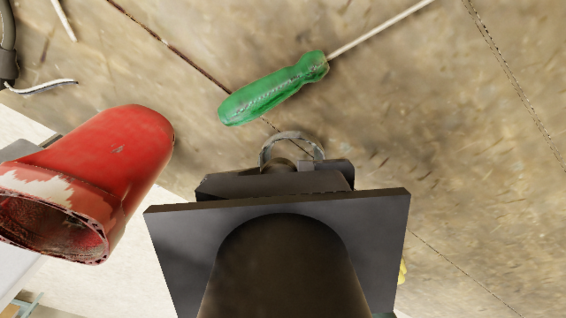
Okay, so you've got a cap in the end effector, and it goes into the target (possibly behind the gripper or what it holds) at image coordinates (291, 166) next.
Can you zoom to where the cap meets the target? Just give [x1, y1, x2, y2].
[180, 60, 360, 240]
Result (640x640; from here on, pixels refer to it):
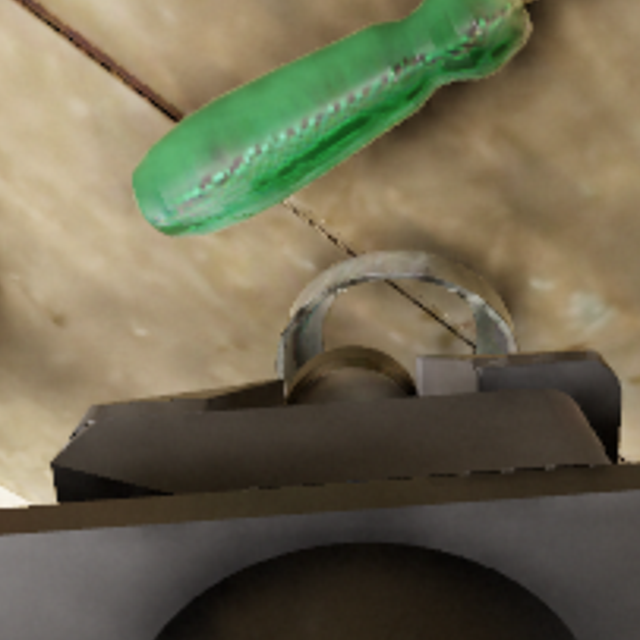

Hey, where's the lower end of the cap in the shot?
[352, 407]

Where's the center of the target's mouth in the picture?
[397, 376]

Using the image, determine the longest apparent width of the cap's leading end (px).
134 px

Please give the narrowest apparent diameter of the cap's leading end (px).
121 px

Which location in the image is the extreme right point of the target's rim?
[513, 384]

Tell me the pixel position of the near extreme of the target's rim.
[406, 279]

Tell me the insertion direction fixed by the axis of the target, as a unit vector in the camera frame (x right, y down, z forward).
[0.06, -0.62, 0.79]

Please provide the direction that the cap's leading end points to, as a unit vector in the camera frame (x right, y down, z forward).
[-0.03, -0.35, 0.94]

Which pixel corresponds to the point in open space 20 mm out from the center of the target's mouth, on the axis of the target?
[395, 429]

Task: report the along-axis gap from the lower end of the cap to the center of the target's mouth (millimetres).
17.6 mm

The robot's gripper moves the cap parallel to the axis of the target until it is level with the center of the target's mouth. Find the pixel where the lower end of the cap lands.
[357, 360]

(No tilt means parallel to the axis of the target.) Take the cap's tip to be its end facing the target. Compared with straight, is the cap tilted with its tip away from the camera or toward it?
It's tilted with its tip away from the camera.

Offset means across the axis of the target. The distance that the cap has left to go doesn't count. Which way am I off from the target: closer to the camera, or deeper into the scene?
Closer to the camera.

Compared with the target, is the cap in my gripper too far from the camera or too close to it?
It's too close to the camera.

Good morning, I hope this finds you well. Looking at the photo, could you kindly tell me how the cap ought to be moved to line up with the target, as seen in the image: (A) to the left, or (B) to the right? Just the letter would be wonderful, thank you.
B
